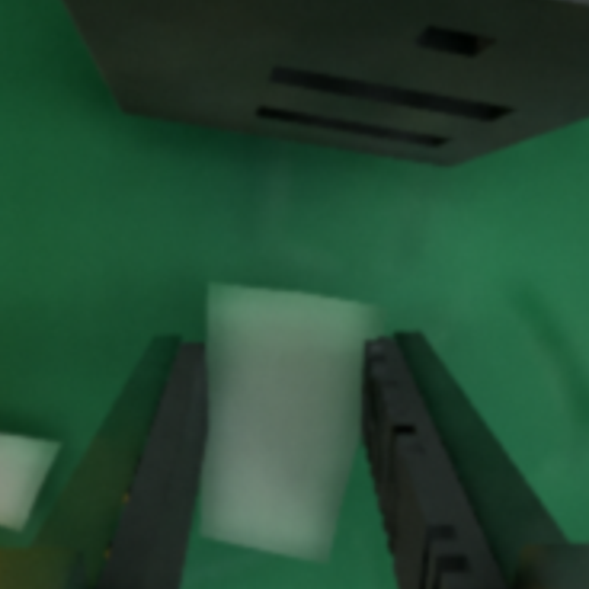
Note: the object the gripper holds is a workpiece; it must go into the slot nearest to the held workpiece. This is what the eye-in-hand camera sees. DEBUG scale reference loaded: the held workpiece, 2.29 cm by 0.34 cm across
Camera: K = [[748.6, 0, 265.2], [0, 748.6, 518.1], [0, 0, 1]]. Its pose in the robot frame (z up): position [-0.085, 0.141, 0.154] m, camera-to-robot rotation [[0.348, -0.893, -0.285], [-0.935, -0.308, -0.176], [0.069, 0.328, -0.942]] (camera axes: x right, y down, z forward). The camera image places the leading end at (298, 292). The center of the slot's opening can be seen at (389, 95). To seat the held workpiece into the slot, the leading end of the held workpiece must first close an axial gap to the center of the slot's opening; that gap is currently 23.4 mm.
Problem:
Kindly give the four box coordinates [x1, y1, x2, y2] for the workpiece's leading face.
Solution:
[208, 279, 389, 306]
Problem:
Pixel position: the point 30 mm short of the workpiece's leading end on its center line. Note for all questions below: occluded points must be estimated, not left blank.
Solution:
(265, 519)
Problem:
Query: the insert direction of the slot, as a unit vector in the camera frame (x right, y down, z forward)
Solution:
[0.14, -0.94, -0.32]
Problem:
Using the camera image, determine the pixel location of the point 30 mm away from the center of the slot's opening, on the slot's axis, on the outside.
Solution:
(346, 353)
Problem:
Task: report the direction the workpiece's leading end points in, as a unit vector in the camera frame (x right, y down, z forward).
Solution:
[0.14, -0.96, -0.25]
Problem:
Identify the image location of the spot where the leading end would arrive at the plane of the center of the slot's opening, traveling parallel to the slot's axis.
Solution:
(328, 86)
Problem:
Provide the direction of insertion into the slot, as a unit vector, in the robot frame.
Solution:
[0.98, 0.22, 0.00]
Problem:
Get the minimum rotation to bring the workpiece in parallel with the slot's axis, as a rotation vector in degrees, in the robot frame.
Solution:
[1, -4, 1]
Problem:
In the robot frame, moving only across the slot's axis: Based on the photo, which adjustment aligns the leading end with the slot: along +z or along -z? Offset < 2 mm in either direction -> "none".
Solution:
none
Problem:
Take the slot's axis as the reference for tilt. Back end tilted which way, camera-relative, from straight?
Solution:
Toward the camera.
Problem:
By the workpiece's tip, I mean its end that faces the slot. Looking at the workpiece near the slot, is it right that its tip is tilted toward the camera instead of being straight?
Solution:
No
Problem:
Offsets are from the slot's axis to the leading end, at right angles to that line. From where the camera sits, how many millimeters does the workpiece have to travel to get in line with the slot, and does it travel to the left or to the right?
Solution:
7.2 mm, to the right
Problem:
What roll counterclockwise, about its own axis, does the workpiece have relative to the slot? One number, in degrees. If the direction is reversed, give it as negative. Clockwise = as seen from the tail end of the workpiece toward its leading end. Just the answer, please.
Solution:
11
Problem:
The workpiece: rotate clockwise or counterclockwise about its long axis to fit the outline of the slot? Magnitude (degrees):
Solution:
Clockwise, 11°
